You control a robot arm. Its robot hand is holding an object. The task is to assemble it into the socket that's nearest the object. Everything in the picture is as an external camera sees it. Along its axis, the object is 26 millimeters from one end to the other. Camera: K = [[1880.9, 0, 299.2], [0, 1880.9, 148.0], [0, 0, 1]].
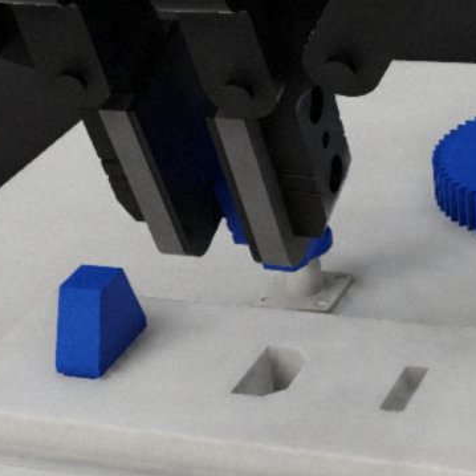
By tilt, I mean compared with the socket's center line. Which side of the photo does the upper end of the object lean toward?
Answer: The left.
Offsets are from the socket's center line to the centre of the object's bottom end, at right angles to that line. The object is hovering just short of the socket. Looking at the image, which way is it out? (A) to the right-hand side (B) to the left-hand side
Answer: A
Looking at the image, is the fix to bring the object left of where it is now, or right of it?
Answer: The fix is to bring it left.
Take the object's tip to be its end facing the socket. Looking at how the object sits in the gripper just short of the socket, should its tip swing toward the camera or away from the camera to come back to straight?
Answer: Its tip should swing 24° toward the camera.
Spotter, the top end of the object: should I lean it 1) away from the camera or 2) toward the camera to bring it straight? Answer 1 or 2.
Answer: 1
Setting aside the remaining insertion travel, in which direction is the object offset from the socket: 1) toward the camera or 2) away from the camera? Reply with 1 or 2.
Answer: 1
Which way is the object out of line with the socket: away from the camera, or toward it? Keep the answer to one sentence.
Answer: It is out of line toward the camera.
